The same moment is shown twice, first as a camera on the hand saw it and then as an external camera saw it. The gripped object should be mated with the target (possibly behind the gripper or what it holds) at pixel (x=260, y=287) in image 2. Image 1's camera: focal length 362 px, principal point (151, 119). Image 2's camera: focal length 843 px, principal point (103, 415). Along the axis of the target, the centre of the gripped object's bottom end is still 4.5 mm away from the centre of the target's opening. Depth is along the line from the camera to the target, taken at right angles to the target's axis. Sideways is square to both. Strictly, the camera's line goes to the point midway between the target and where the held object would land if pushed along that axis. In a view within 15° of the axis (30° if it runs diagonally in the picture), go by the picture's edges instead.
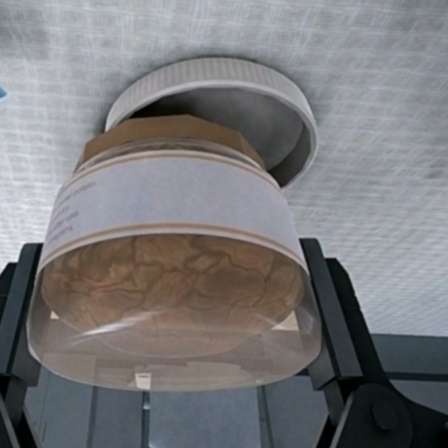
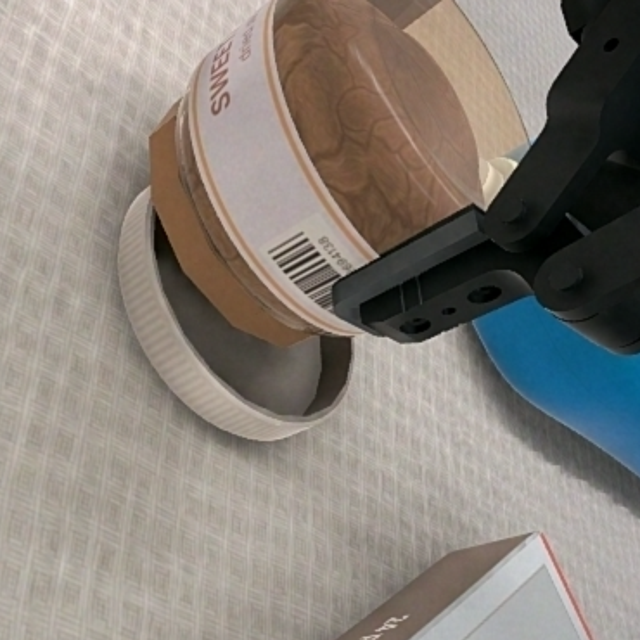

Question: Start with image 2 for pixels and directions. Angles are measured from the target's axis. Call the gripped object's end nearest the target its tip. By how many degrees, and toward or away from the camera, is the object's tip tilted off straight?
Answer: 1.5 degrees, toward the camera.

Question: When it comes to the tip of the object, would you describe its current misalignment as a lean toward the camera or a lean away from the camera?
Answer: Toward

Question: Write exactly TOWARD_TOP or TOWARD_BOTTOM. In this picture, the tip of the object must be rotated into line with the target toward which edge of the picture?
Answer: TOWARD_BOTTOM

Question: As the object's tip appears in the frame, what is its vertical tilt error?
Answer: Tip tilted up

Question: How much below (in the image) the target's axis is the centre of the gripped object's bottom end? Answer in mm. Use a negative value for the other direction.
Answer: -17.1
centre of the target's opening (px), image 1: (207, 160)
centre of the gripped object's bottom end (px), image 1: (167, 182)
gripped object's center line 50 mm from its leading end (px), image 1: (170, 316)
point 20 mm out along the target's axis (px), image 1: (212, 205)
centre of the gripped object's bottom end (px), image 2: (248, 221)
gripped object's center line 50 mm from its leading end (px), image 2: (405, 121)
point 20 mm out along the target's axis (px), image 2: (315, 253)
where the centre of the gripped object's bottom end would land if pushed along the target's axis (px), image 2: (237, 229)
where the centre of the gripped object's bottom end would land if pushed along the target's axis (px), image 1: (167, 173)
